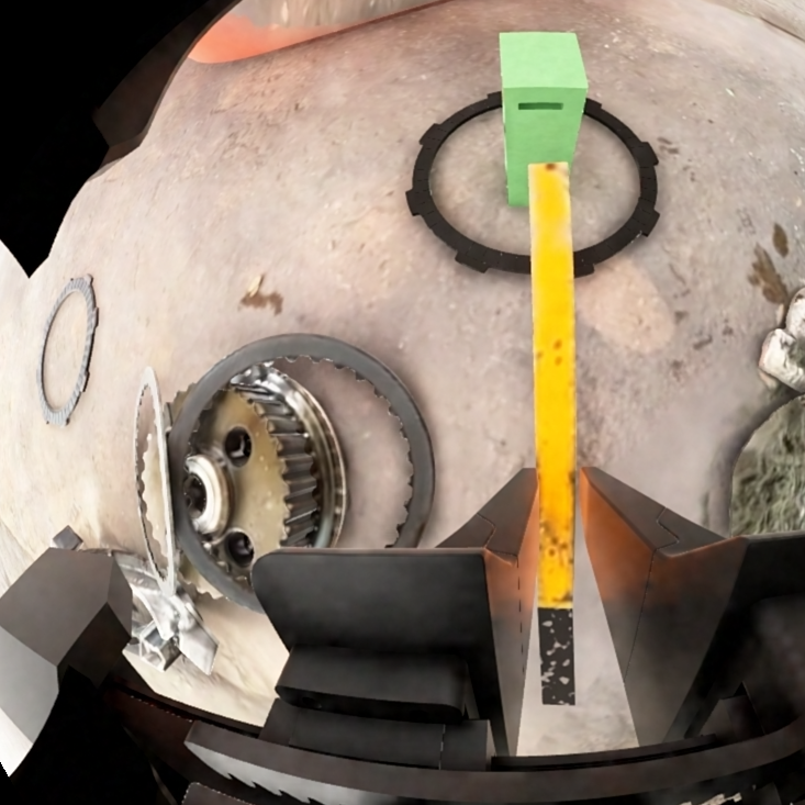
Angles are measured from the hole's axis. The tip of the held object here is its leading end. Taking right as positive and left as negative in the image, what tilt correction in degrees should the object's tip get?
-2°
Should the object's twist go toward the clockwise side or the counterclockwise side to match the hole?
clockwise
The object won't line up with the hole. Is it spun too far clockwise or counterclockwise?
It's spun 9° too far counterclockwise.
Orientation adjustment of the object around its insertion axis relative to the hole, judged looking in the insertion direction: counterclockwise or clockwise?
clockwise
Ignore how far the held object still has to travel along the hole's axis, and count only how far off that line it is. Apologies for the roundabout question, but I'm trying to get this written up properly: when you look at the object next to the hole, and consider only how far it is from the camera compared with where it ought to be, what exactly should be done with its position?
Move it closer to the camera
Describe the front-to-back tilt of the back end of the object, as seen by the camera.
Leaning away from the camera
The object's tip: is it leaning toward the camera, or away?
toward
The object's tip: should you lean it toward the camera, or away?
away
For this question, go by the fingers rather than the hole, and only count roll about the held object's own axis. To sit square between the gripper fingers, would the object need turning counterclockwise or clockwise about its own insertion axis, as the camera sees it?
Clockwise
